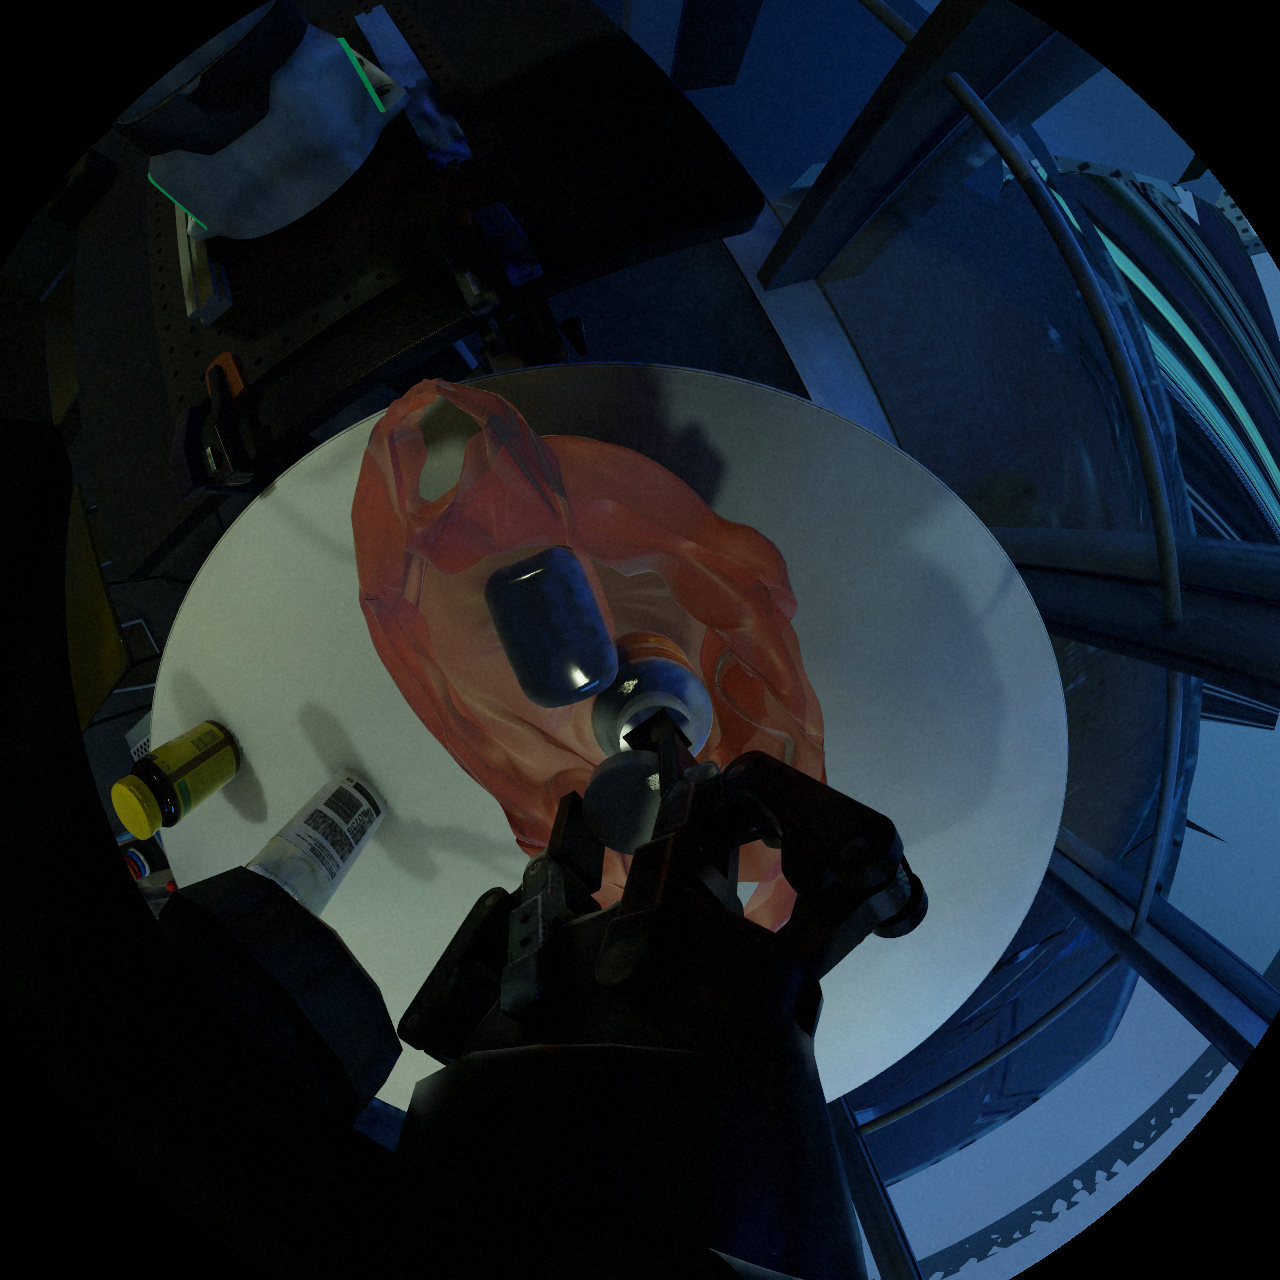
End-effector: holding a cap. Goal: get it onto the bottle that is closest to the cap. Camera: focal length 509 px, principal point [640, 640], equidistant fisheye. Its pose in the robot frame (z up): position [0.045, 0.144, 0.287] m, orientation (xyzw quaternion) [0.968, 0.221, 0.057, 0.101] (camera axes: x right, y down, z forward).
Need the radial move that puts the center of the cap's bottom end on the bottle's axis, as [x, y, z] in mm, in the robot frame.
[3.1, 15.0, 0.0]

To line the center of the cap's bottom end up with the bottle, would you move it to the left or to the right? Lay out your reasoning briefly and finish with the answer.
Leading end at [638, 797], bottle at [657, 740]
Gap along the axis ≈ 24.7 mm
Pushed straight on, it lands at [634, 767]
Its miss has a component of 27.1 px to the left
Scale that way ≈ 2.41 px/mm
Offset = 27.1 / 2.41 = 11.2 mm
Answer: Right

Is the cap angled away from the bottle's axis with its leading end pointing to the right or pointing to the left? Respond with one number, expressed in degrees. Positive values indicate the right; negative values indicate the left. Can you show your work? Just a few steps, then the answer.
Leading end at [638, 797]
10 mm back along its center line: [637, 810]
If it were straight, that would be at [640, 811]
The difference has a component of 3.0 px to the left
At about 2.8 px/mm, that's 3.0 / 2.8 = 1.1 mm
Its rear end leans asin(1.1 / 10) = 6° that way, so its leading end points to the right
Answer: 6

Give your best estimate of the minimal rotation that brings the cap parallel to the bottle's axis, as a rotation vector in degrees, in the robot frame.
[-2, 6, 0]

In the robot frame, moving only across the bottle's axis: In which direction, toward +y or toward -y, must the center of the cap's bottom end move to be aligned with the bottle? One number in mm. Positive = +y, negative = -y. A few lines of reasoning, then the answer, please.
Move to the right ≈ 11.2 mm, along [0.82, 0.58, 0.00]
Move away from the viewer ≈ -10.4 mm, along [0.58, -0.82, 0.00]
y: 11.2 × 0.58 + -10.4 × -0.82 = 15.0 mm
Answer: 15.0

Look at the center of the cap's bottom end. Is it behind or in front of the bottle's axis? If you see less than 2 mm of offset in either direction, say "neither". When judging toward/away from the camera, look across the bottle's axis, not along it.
Behind

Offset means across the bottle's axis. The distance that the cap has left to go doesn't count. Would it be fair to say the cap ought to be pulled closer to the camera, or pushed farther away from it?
pulled

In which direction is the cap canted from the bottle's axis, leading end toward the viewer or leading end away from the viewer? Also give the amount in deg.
Away, 2°

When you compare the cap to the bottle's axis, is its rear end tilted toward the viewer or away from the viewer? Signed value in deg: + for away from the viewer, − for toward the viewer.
-2
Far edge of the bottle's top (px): [663, 773]
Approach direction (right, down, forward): [-0.06, -0.22, 0.97]
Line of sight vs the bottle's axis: 25°
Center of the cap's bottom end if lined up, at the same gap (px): [664, 768]
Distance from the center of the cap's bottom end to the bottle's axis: 15.3 mm
